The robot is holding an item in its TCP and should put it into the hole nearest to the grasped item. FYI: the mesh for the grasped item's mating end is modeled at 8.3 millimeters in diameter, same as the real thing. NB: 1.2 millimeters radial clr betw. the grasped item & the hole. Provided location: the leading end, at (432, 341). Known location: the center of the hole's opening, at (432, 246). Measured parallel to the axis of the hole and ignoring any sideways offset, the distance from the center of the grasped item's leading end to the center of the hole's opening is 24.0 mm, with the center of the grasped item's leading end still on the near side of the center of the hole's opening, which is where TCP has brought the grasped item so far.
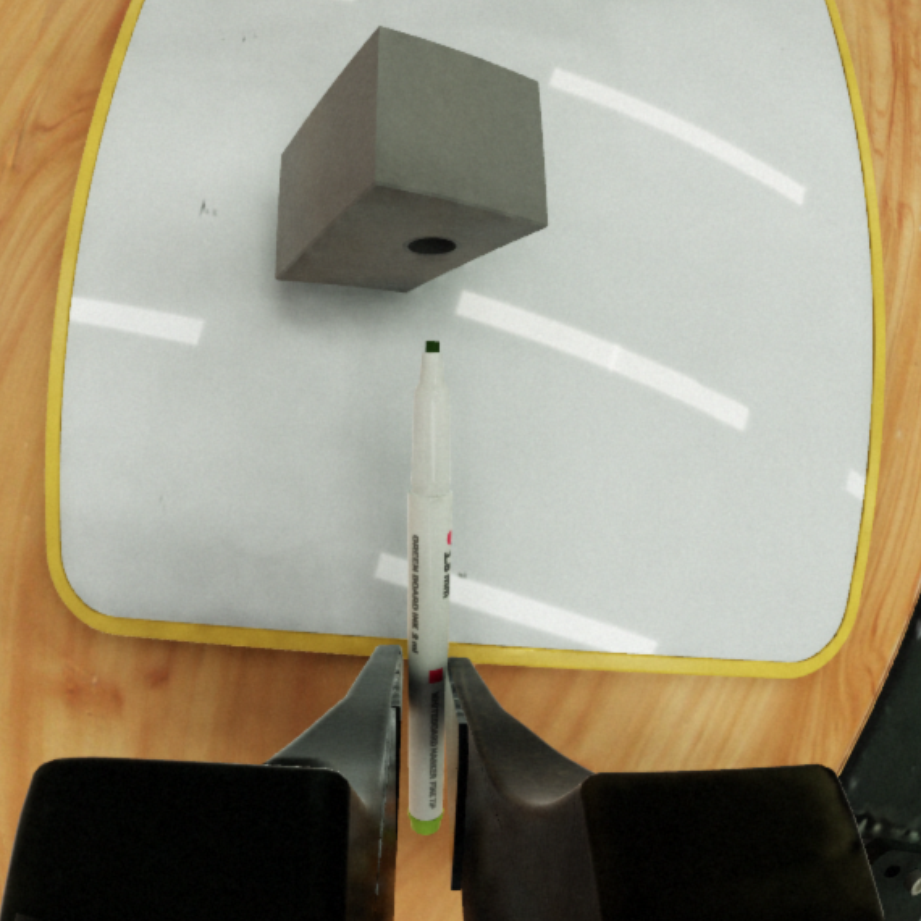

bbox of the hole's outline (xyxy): [407, 237, 456, 254]
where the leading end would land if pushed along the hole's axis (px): (432, 236)
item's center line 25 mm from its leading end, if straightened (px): (433, 459)

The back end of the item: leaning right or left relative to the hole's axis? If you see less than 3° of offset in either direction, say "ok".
ok

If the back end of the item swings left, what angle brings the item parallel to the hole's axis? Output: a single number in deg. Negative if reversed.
-1

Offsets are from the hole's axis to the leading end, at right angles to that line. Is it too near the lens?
Yes

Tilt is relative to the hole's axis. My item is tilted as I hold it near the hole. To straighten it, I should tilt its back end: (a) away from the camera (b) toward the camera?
b
